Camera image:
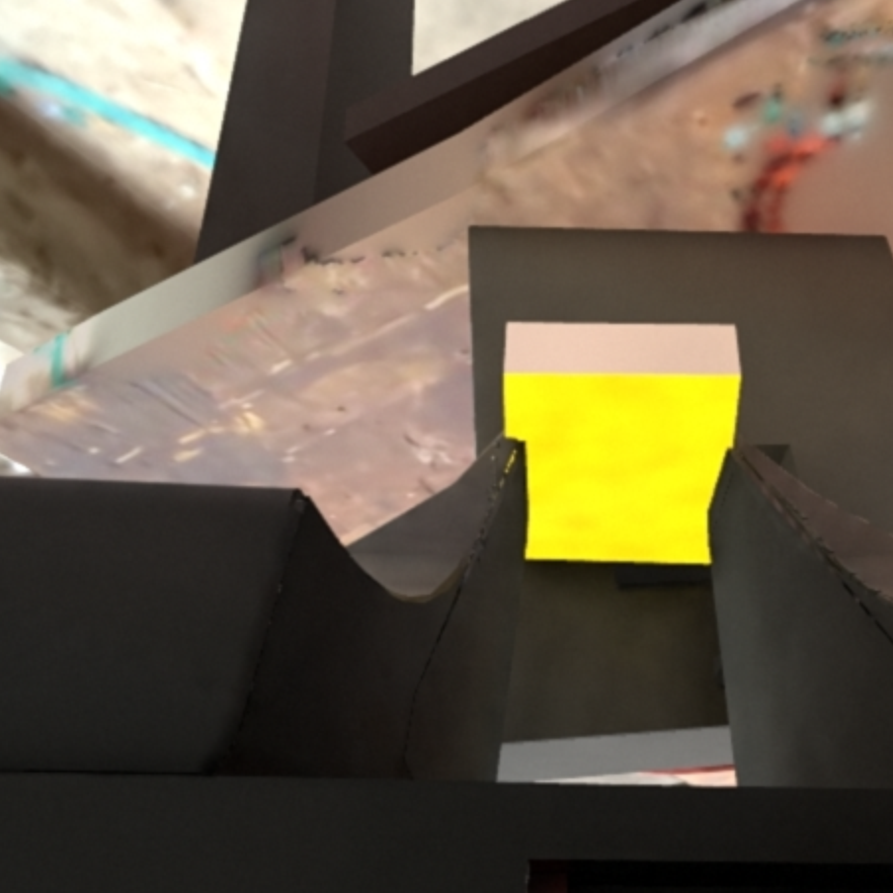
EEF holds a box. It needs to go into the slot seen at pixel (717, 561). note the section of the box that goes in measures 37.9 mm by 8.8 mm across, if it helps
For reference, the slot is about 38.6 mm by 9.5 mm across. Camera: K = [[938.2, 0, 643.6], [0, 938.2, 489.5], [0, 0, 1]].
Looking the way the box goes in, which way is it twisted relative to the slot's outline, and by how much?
Clockwise, 5°
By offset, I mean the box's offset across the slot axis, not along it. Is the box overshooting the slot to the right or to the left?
left
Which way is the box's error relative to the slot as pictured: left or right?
Left
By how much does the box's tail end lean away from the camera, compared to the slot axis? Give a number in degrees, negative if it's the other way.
0
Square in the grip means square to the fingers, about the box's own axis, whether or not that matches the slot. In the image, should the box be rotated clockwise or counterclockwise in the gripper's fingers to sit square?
clockwise
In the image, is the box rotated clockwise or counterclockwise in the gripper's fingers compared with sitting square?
counterclockwise
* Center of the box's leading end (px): (614, 539)
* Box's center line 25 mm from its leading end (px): (630, 462)
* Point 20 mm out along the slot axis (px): (743, 504)
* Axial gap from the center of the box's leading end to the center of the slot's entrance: 0.0006 m
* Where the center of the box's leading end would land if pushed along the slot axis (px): (614, 540)
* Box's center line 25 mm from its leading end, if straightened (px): (632, 461)
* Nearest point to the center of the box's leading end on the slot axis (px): (718, 560)
